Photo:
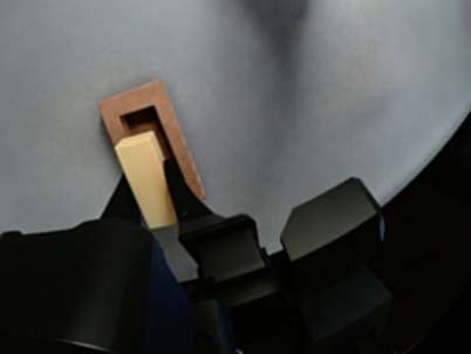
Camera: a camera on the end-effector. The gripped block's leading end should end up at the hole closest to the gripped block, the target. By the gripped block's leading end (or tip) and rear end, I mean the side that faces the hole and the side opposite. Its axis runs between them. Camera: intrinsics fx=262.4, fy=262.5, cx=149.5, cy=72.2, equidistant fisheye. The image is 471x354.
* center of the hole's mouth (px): (153, 152)
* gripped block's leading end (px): (153, 174)
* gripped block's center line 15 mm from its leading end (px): (151, 183)
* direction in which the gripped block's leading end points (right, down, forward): [0.10, 0.02, 0.99]
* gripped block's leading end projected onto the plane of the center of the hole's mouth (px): (154, 169)

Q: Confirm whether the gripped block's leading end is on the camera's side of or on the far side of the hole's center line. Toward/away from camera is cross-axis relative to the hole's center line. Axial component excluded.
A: far side

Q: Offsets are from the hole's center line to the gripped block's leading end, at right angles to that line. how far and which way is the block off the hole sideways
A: 4.0 mm right

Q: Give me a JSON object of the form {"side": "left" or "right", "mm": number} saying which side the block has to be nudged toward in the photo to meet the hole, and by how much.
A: {"side": "left", "mm": 4.0}

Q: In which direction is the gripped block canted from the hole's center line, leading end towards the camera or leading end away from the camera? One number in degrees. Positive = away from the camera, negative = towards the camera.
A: 2
